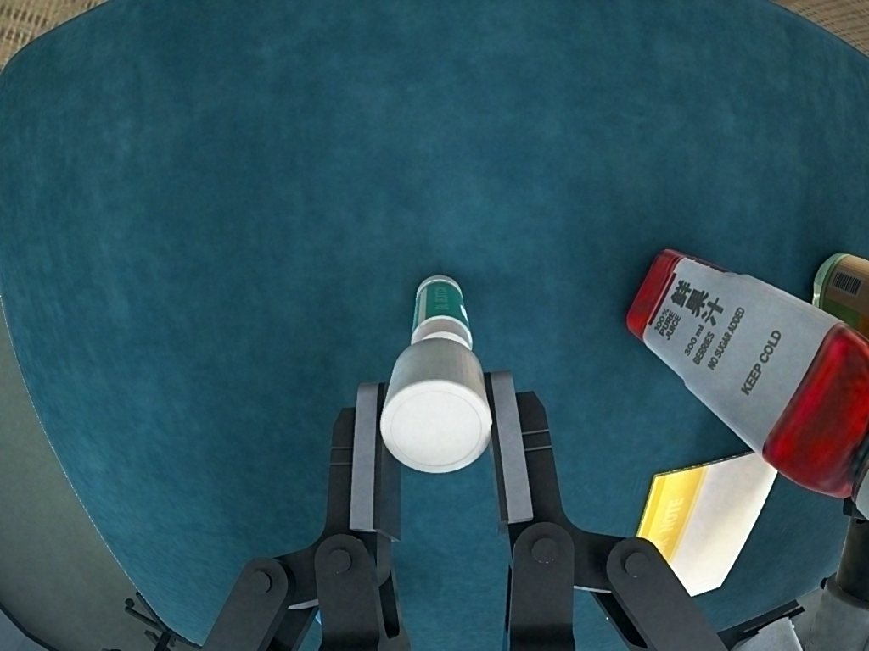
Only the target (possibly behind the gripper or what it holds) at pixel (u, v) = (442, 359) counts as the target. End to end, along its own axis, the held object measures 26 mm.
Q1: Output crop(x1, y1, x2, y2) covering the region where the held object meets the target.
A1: crop(310, 250, 540, 480)
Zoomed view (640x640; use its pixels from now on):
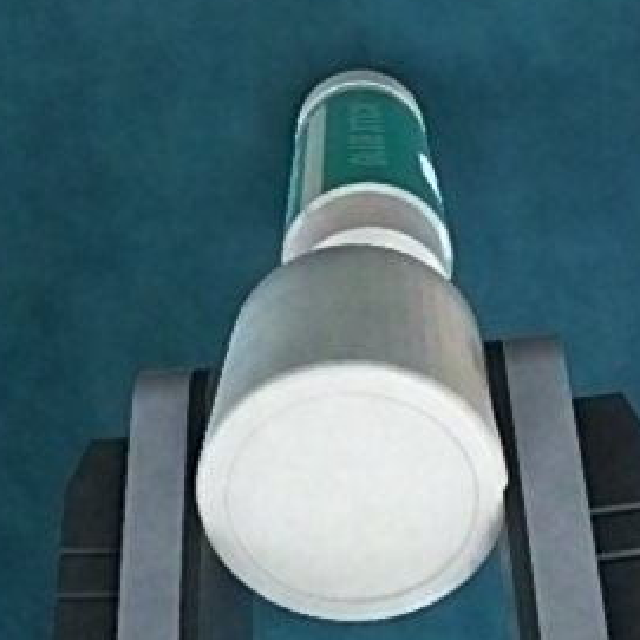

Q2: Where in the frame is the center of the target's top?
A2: (369, 305)

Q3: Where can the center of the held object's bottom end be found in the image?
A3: (356, 360)

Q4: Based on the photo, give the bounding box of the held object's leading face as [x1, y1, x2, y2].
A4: [230, 243, 481, 467]

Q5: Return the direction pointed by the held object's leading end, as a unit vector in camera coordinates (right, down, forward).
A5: [0.02, -0.32, 0.95]

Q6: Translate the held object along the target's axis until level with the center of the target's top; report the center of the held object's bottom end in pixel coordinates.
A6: (354, 230)

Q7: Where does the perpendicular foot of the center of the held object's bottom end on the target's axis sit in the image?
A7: (375, 451)

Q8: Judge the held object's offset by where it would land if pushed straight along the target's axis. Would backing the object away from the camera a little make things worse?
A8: No

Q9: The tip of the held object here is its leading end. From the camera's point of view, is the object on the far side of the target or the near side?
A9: The near side

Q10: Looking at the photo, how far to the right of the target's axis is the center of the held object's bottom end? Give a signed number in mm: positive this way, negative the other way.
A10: -1.7

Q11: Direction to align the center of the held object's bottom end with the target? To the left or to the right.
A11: right
